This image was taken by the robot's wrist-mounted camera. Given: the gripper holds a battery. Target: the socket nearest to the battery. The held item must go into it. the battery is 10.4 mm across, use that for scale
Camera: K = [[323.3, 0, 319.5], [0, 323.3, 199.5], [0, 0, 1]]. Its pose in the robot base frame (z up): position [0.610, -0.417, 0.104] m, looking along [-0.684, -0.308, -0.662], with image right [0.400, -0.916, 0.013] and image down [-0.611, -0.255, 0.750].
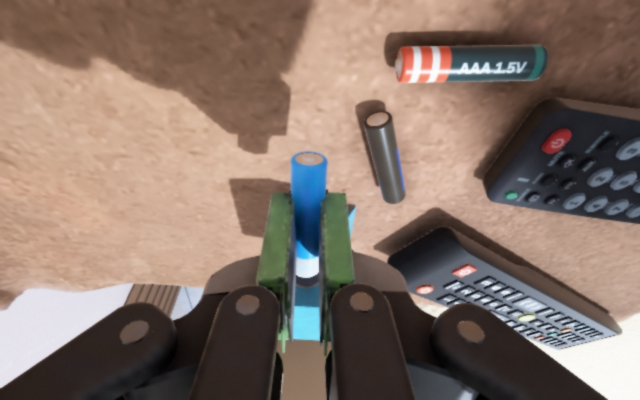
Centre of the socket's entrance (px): (306, 270)
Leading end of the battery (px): (305, 267)
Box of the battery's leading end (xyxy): [291, 257, 320, 278]
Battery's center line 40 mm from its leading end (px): (308, 168)
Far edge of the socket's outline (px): (306, 256)
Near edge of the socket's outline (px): (306, 286)
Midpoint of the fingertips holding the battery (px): (307, 219)
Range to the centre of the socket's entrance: 13.8 cm
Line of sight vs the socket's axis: 29 degrees
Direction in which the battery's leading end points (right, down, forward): [-0.05, 0.82, 0.57]
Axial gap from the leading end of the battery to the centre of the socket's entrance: 18.7 mm
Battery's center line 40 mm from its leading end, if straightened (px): (305, 190)
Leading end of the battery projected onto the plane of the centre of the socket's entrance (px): (306, 291)
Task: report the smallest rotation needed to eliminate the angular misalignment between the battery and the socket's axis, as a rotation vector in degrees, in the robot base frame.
[5, -13, 1]
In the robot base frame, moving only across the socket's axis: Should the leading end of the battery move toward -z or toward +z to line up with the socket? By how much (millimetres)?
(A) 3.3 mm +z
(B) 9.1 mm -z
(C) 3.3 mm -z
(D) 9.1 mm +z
B
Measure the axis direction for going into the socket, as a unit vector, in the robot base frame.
[-0.93, -0.37, 0.00]
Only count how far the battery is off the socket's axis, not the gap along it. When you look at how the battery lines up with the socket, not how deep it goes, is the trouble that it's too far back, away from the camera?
No
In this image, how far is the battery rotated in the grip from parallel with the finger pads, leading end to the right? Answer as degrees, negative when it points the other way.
-1
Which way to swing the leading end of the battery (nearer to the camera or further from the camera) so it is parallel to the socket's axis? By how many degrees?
Further, 14 degrees
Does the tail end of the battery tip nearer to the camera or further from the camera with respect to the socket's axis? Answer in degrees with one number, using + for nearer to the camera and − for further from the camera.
-14
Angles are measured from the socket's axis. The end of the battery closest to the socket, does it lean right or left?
It leans left.
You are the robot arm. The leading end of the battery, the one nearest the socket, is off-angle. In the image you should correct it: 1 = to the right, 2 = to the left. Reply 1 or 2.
1
